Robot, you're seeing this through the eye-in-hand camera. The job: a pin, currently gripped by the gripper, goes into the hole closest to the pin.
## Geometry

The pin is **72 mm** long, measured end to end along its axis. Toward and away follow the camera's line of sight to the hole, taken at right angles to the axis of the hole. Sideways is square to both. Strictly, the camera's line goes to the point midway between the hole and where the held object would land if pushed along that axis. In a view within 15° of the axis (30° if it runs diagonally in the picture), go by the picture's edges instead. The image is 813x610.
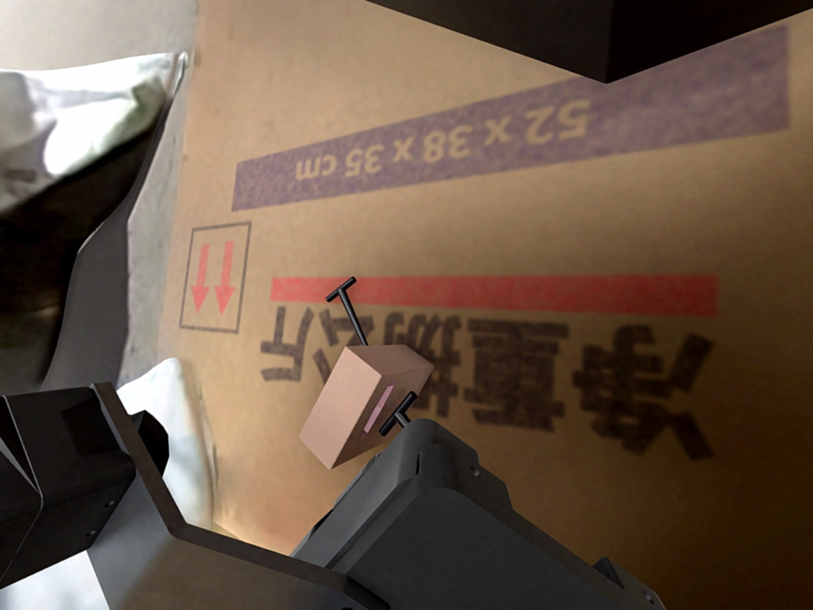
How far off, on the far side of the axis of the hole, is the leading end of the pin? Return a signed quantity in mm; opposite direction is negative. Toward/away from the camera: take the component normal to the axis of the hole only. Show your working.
Leading end at x=395, y=410, hole at x=377, y=410
Gap along the axis ≈ 6.0 mm
Pushed straight in, it lands at x=386, y=403
Its miss has a component of 2.7 px further from the camera
Scale that way ≈ 0.66 px/mm
Offset = 2.7 / 0.66 = 4.1 mm
Final answer: 4.1
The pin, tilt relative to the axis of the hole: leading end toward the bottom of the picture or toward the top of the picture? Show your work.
Leading end at x=395, y=410
10 mm back along its center line: x=407, y=425
If it were straight, that would be at x=409, y=422
The difference has a component of 3.7 px toward the bottom of the picture
At about 2.06 px/mm, that's 3.7 / 2.06 = 1.8 mm
Its back end leans asin(1.8 / 10) = 10° that way, so its leading end points toward the top of the picture
Final answer: Up
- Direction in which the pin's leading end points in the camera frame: [-0.63, -0.61, 0.48]
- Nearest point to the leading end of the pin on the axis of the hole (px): x=385, y=418
